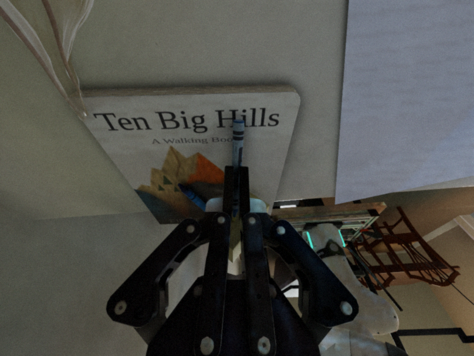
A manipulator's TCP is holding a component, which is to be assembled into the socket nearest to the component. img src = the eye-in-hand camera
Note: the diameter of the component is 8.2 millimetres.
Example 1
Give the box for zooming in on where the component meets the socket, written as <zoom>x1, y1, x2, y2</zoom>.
<zoom>190, 160, 290, 260</zoom>
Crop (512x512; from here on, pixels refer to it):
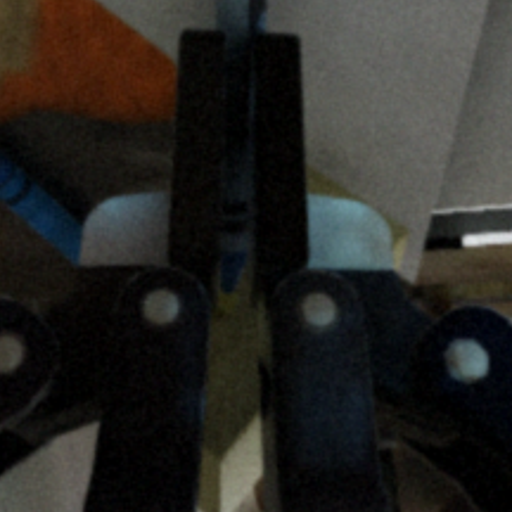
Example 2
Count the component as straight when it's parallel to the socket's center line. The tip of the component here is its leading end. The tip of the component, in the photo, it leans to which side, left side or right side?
left
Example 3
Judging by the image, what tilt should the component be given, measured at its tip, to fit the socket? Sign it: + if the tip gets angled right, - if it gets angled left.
1.9°
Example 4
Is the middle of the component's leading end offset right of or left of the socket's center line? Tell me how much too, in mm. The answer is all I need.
3.4 mm right
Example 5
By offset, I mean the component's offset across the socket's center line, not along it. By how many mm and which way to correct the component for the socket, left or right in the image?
3.4 mm left
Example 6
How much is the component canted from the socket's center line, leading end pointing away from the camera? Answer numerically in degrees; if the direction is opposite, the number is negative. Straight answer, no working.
-18.7
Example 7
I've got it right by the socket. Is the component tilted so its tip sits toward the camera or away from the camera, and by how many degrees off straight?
Tip toward the camera, 18.7°
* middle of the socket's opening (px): (210, 296)
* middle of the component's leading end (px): (228, 291)
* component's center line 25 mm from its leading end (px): (233, 183)
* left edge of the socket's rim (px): (184, 296)
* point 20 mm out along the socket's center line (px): (209, 240)
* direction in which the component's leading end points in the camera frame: [-0.04, 0.87, 0.49]
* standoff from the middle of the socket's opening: 2.9 mm
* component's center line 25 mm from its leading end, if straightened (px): (229, 217)
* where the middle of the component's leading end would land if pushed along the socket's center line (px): (228, 298)
